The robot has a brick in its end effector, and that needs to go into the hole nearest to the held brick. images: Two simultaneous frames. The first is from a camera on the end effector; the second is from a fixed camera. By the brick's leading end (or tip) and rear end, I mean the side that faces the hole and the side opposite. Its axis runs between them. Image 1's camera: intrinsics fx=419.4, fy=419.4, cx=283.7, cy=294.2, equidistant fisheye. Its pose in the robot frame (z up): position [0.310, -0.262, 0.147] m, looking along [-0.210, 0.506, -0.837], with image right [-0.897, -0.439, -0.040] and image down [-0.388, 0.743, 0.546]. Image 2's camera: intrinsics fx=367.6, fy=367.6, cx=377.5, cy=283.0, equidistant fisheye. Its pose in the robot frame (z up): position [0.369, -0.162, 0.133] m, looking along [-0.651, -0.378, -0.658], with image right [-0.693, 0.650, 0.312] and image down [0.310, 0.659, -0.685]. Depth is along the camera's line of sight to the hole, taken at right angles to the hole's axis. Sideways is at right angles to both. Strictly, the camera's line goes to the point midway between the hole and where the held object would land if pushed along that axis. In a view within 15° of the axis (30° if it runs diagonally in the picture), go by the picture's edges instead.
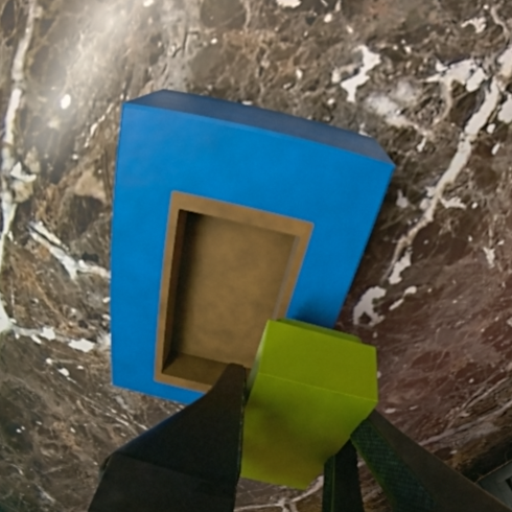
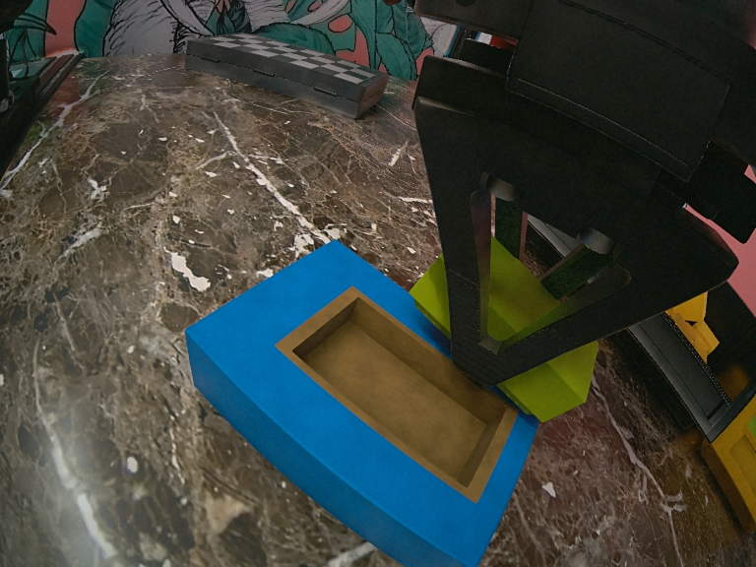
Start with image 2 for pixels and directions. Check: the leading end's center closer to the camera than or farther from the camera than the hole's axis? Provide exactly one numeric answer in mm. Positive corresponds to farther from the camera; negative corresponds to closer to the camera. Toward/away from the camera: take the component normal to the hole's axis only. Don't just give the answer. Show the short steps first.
Image 2: leading end at (487, 341), hole at (407, 384)
Image 1: leading end at (294, 383), hole at (220, 314)
Let g be the gap along the axis, d the offset away from image 2's camera, and s the offset to the right in image 2
s ≈ 11.4 mm
In image 2 it looks 29.3 mm out along the axis: 0.61 g + 0.79 d - 0.06 s = 29.3
In image 1 it looks 29.8 mm across the axis (right is positive): 1.0 d - 0.01 s = 29.8
Solving: g = 10.4 mm, d = 29.9 mm
=> 29.9
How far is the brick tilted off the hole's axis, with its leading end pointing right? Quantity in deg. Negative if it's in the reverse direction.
-9
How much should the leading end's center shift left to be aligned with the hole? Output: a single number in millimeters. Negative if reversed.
11.4
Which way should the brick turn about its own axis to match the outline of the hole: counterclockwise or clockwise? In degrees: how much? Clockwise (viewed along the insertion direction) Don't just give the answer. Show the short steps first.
Across its leading end, its midline runs from (429, 284) to (540, 393)
Matched to the hole, that would run from (428, 285) to (541, 392)
So it's rolled about 1° clockwise
=> Counterclockwise, 1 degree
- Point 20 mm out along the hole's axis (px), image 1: (209, 355)
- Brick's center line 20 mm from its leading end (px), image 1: (287, 434)
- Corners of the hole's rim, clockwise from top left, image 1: (178, 208), (300, 236), (253, 394), (161, 373)
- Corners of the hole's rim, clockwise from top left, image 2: (291, 350), (358, 296), (506, 408), (467, 488)
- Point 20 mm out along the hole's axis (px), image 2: (433, 350)
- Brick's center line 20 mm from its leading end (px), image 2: (524, 311)
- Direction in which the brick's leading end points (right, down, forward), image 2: [-0.41, 0.57, 0.71]
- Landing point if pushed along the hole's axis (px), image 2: (473, 357)
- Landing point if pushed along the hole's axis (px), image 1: (294, 362)
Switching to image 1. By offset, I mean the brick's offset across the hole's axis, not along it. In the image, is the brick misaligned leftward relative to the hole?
No
